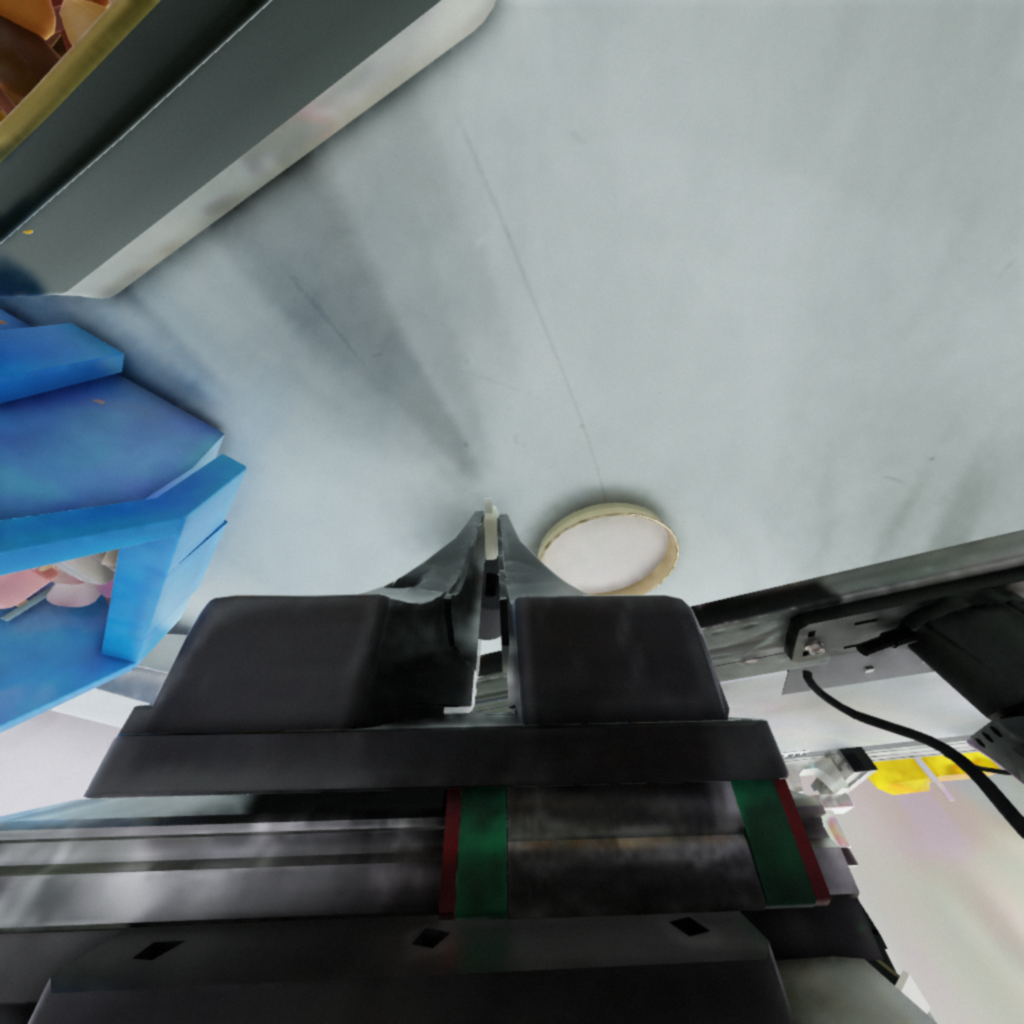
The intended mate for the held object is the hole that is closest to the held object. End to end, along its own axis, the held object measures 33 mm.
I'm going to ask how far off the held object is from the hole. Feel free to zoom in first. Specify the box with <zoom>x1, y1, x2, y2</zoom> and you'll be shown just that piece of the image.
<zoom>400, 480, 570, 650</zoom>
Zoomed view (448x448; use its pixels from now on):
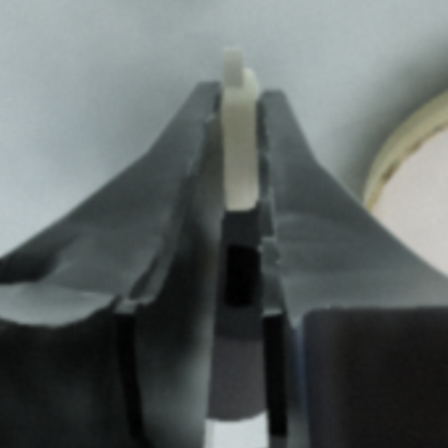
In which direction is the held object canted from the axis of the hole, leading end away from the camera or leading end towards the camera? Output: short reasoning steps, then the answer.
If it were straight, the held object would be seen about 43° from end-on
It's seen about 51° from end-on
Its rear end leans 51 - 43 = 8° away from the camera, so its leading end points towards the camera
Answer: towards
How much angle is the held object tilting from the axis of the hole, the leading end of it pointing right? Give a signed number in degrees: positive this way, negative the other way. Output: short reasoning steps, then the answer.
Leading end at (242, 198)
30 mm back along its center line: (238, 64)
If it were straight, that would be at (264, 80)
The difference has a component of 28.5 px left
At about 5.73 px/mm, that's 28.5 / 5.73 = 5.0 mm
Its rear end leans asin(5.0 / 30) = 10° that way, so its leading end points right
Answer: 10
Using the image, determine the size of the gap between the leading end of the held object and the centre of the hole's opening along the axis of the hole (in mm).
22.0
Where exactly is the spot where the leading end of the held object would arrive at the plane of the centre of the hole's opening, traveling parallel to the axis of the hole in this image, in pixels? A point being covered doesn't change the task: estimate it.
(230, 268)
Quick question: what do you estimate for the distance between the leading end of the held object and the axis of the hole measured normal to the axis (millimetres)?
3.4
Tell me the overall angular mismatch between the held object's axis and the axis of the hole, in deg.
12
